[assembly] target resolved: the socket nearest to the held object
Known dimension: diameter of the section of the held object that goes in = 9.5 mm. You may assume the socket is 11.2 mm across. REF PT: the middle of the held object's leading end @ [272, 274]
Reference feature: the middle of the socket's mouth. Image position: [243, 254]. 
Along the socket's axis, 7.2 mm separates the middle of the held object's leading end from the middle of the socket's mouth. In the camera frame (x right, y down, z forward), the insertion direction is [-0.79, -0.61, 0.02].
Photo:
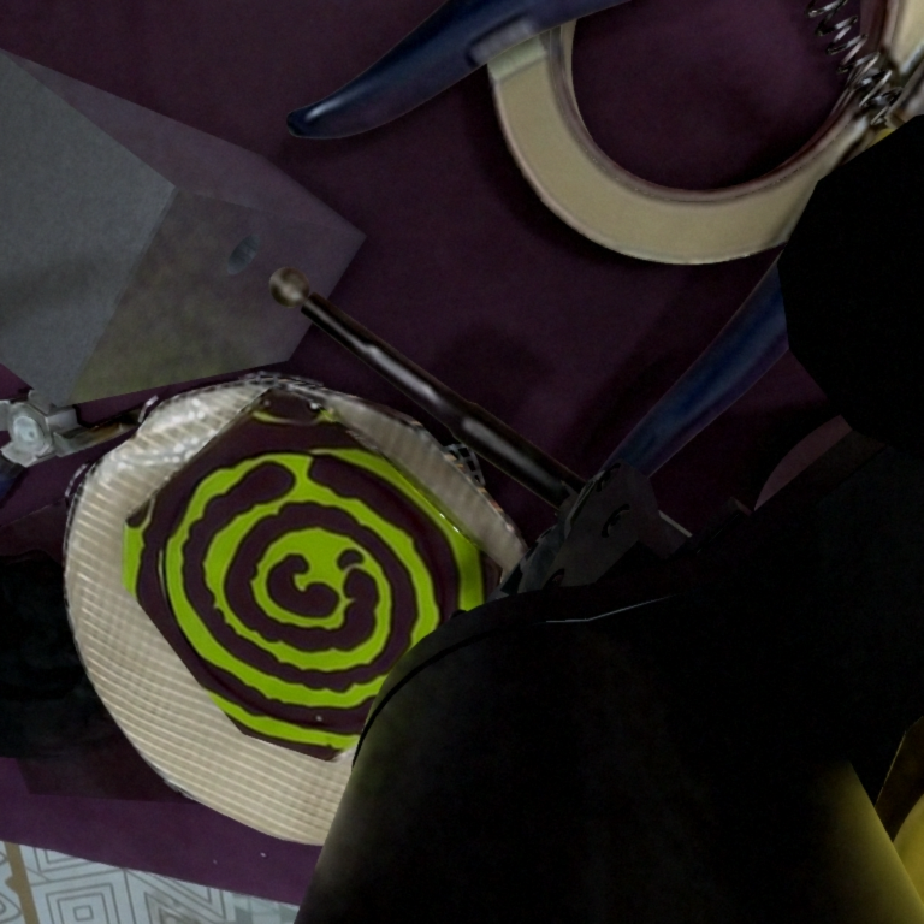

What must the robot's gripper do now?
Swing the held object's tail end 12° toward the camera, pivoting on its leading end. Move the held object 2.9 mm toward the camera. Then guide it straight in.
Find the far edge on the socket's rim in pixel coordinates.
[251, 260]
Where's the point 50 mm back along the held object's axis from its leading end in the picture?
[441, 398]
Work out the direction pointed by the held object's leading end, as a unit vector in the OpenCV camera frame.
[-0.80, -0.57, -0.19]
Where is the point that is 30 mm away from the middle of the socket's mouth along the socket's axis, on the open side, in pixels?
[344, 332]
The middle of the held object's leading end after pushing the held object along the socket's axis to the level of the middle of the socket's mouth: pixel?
[248, 256]
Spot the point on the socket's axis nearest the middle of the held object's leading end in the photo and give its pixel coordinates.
[268, 273]
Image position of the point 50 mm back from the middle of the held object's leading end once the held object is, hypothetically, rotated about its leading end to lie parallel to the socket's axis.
[438, 402]
